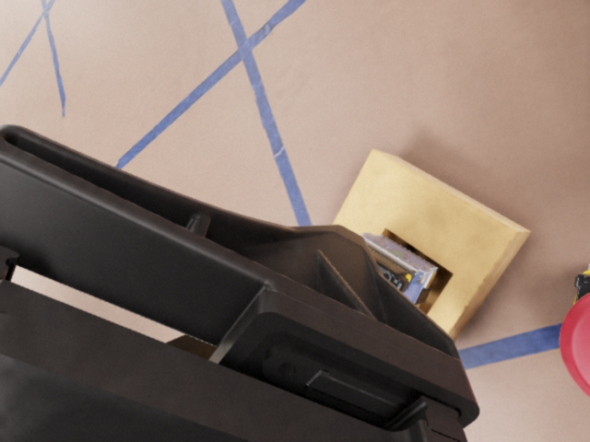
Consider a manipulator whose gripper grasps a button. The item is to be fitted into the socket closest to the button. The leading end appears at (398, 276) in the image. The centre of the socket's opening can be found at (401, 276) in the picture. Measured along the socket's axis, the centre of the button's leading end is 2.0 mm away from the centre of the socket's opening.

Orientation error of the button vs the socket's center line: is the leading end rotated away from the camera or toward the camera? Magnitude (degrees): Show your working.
Leading end at (398, 276)
10 mm back along its center line: (387, 278)
If it were straight, that would be at (388, 278)
The difference has a component of 1.4 px away from the camera
At about 1.99 px/mm, that's 1.4 / 1.99 = 0.7 mm
Its tail end leans asin(0.7 / 10) = 4° that way, so its leading end points toward the camera
Answer: toward, 4°
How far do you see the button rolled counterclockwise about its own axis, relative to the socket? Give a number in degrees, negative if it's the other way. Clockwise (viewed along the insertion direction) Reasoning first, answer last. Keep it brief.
Across its leading end, its midline runs from (386, 301) to (410, 250)
Matched to the socket, that would run from (384, 300) to (412, 251)
So it's rolled about 5° counterclockwise
Answer: 5
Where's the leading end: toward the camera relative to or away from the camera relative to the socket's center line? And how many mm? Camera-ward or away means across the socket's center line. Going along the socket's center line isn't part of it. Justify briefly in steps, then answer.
Leading end at (398, 276), socket at (401, 276)
Gap along the axis ≈ 2.0 mm
Pushed straight in, it lands at (399, 276)
Its miss has a component of 1.1 px away from the camera
Scale that way ≈ 1.94 px/mm
Offset = 1.1 / 1.94 = 0.6 mm
Answer: away, 0.6 mm
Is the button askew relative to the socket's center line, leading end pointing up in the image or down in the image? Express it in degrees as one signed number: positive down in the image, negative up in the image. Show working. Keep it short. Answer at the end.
Leading end at (398, 276)
10 mm back along its center line: (387, 278)
If it were straight, that would be at (388, 278)
The difference has a component of 0.5 px up in the image
At about 2.21 px/mm, that's 0.5 / 2.21 = 0.2 mm
Its tail end leans asin(0.2 / 10) = 1° that way, so its leading end points down in the image
Answer: 1
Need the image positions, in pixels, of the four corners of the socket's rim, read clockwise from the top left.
(385, 227), (453, 273), (417, 328), (355, 279)
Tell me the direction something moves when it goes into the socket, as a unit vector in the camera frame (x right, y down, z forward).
[0.60, 0.02, 0.80]
